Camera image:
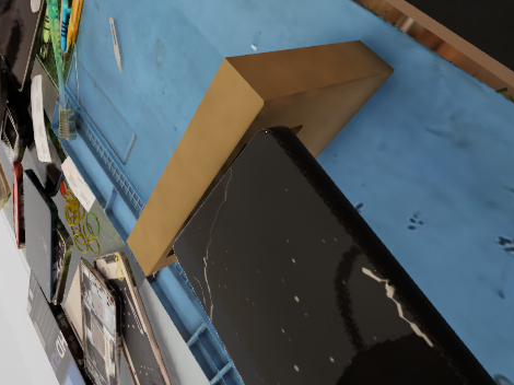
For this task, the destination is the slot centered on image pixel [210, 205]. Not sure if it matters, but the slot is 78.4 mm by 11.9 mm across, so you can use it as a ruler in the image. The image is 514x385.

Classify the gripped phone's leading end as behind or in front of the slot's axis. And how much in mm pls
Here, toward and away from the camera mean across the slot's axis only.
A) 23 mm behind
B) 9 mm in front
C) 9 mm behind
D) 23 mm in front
D
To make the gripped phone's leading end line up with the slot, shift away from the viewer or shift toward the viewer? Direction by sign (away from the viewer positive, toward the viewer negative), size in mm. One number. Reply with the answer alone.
23
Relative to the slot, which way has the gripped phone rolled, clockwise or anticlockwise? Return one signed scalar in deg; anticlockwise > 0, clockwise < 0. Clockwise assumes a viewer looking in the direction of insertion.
1
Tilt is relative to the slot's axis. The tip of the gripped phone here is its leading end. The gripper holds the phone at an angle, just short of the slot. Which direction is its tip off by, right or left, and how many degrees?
Right, 3 degrees
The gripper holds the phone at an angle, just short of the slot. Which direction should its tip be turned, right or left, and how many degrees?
Left, 3 degrees
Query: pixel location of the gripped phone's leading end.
(216, 191)
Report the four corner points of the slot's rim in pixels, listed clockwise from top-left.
(245, 142), (269, 134), (185, 248), (165, 258)
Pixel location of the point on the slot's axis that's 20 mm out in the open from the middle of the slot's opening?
(241, 249)
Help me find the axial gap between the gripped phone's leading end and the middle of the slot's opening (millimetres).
4
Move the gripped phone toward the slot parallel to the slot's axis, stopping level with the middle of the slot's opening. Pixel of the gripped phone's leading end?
(210, 182)
